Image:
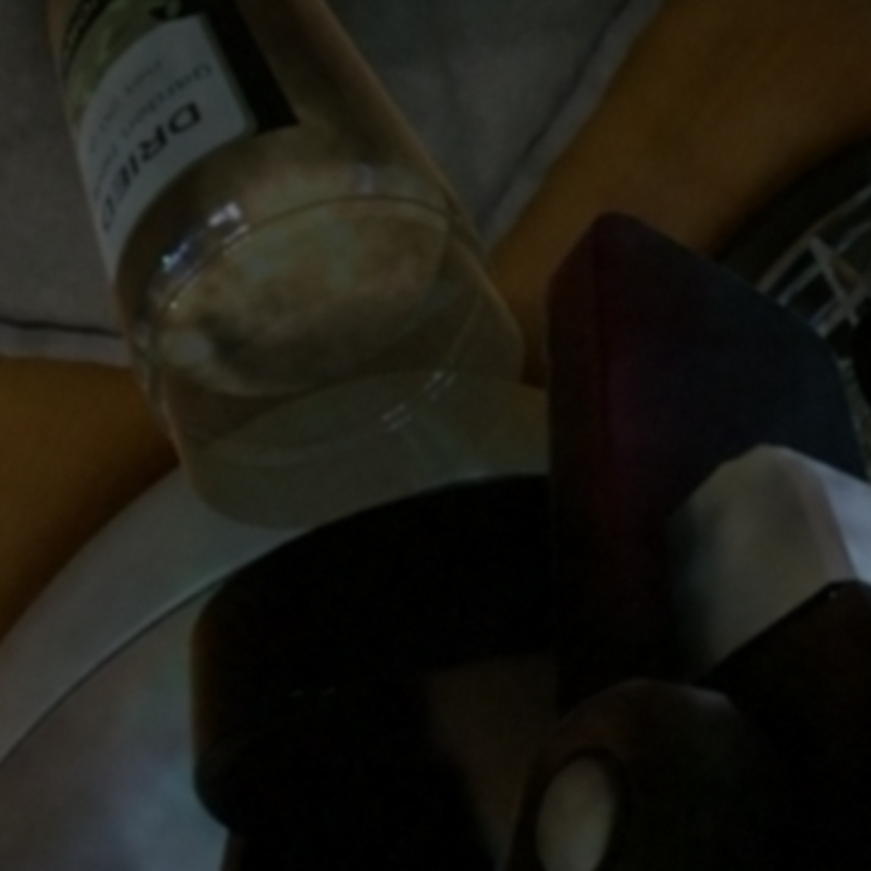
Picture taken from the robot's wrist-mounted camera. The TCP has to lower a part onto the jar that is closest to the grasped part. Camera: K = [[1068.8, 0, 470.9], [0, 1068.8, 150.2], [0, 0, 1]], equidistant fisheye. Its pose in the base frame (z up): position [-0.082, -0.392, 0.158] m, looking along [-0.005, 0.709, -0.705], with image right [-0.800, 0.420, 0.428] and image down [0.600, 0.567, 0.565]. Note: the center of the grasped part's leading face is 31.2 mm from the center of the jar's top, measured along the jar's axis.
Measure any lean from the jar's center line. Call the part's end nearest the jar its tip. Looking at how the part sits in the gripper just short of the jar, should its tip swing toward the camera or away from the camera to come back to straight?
Its tip should swing 5° toward the camera.
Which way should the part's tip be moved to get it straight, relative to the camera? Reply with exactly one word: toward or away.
toward
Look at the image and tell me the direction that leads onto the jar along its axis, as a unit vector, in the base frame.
[0.00, 0.00, -1.00]
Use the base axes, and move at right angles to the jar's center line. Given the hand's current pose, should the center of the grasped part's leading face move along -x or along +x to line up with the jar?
+x
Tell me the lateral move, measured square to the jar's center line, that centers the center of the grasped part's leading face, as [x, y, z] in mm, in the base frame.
[3.5, 9.7, 0.0]
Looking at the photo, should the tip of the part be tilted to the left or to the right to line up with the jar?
To the left.
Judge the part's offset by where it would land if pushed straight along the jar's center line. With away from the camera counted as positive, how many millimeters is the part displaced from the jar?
-10 mm
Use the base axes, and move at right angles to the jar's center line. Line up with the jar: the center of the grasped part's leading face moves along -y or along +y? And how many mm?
10 mm +y
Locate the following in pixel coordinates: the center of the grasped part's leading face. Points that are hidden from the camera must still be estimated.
(490, 644)
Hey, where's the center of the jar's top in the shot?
(360, 417)
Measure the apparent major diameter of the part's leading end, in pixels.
594
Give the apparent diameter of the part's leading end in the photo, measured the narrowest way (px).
265
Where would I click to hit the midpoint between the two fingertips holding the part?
(510, 477)
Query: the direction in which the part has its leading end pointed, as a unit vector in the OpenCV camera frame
[-0.15, -0.60, 0.79]
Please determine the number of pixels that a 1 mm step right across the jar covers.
10.3
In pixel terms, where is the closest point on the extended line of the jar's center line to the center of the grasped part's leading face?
(503, 689)
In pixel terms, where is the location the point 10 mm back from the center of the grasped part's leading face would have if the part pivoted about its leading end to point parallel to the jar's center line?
(553, 757)
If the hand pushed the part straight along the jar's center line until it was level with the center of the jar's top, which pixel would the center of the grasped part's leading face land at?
(337, 354)
